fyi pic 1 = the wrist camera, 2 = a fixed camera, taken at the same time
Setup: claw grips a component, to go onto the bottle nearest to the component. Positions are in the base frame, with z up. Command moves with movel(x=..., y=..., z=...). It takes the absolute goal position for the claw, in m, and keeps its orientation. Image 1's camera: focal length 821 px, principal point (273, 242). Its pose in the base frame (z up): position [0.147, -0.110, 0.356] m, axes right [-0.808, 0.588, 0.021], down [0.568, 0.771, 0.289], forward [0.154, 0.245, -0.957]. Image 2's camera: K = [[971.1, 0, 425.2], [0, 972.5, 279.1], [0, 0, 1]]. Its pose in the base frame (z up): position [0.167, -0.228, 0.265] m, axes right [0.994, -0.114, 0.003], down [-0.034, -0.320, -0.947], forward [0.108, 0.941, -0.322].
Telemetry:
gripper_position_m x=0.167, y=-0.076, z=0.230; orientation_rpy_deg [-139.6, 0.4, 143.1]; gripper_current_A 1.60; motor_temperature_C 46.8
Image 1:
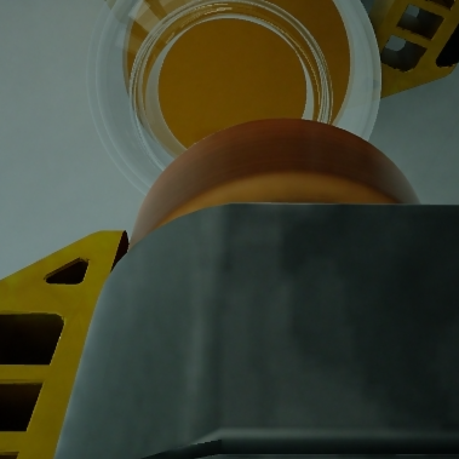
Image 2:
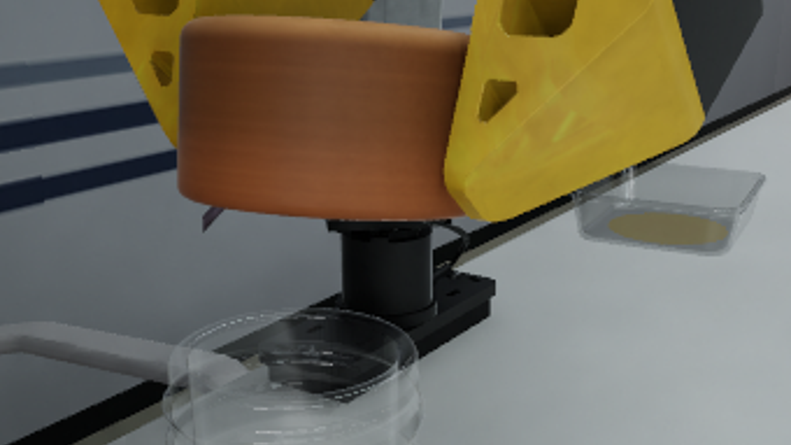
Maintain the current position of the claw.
movel(x=0.167, y=-0.076, z=0.230)

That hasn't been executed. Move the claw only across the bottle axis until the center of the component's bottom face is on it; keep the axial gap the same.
movel(x=0.160, y=-0.100, z=0.230)
